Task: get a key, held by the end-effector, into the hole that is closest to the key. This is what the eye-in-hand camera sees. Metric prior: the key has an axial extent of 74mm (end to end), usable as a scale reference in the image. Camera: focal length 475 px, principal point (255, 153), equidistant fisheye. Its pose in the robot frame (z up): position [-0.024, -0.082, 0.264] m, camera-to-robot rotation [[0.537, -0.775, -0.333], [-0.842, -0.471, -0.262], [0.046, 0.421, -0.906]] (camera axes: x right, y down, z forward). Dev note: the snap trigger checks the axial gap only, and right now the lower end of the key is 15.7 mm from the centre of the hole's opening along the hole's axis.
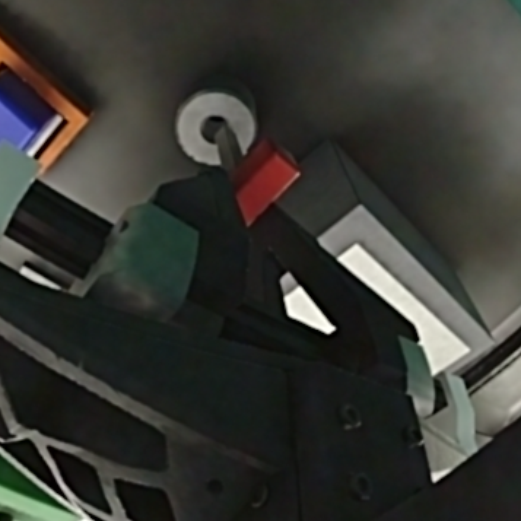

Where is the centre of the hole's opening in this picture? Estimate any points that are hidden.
(216, 129)

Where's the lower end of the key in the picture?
(224, 134)

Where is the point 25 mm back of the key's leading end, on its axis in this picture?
(230, 154)

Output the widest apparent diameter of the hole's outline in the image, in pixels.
31

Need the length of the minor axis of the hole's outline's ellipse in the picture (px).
29

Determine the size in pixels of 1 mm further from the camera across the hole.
1.8

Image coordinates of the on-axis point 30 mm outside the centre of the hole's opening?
(214, 153)

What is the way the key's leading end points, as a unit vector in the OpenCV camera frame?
[-0.15, -0.38, 0.91]

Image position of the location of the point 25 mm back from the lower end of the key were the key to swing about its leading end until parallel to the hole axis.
(224, 156)

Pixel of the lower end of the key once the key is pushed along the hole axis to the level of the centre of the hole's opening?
(225, 123)

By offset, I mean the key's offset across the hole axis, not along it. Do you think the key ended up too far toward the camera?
Yes

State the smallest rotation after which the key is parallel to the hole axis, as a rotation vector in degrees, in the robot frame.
[-4, -5, 0]

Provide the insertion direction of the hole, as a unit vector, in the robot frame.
[0.00, 0.00, -1.00]

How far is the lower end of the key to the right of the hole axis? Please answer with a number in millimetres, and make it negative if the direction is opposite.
4.6

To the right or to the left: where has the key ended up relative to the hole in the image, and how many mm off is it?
To the right, 4.6 mm

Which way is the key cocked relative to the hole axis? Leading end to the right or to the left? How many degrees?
6.0 deg left

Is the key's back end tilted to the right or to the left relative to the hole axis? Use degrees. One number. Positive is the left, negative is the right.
-6.0

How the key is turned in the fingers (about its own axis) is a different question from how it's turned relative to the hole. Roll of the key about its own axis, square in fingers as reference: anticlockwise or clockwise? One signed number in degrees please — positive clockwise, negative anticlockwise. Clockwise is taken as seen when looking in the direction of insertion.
6.0

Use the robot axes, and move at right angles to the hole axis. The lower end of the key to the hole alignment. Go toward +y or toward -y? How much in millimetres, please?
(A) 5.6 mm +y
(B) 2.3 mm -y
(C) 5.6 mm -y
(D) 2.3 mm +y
D

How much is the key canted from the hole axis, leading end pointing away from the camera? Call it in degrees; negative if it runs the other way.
2.6

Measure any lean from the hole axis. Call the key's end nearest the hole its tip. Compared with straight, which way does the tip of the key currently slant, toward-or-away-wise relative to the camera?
Away from the camera

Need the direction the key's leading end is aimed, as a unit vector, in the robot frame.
[-0.09, 0.07, -0.99]
